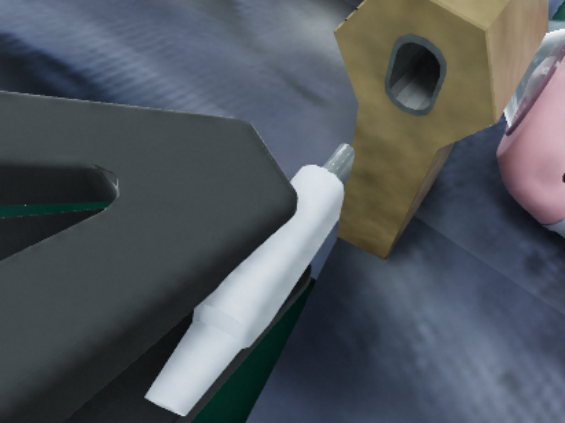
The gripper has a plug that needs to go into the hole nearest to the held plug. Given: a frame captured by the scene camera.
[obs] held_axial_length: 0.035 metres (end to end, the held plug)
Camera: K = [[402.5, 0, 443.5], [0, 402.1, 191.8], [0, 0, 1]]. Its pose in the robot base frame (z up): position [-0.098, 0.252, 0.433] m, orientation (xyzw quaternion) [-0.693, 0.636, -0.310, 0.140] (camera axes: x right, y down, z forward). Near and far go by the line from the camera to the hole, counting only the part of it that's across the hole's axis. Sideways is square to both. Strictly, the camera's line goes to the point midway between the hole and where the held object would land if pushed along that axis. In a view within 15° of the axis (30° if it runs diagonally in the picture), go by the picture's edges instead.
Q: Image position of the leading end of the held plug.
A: (344, 163)
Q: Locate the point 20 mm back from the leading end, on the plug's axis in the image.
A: (262, 275)
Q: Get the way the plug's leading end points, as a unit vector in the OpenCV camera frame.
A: [0.31, -0.69, 0.66]
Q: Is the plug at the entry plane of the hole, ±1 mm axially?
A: No
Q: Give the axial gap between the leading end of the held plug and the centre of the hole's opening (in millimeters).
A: 28.3 mm
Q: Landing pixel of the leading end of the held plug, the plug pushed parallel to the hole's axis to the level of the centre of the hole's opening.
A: (425, 71)
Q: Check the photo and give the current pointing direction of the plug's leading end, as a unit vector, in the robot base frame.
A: [0.95, -0.33, -0.02]
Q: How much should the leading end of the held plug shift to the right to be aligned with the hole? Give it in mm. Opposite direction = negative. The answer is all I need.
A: -0.8
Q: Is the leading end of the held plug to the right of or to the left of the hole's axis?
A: Right
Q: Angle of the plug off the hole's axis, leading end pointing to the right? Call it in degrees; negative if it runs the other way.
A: -4
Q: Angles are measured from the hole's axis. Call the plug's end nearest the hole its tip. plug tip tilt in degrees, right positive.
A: -4
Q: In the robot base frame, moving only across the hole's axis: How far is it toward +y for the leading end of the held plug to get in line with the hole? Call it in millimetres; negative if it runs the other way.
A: 1.7
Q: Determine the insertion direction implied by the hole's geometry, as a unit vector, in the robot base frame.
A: [0.92, -0.40, 0.00]
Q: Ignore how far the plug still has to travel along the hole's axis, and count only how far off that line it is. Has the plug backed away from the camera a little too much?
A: No
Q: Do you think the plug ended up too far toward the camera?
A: Yes
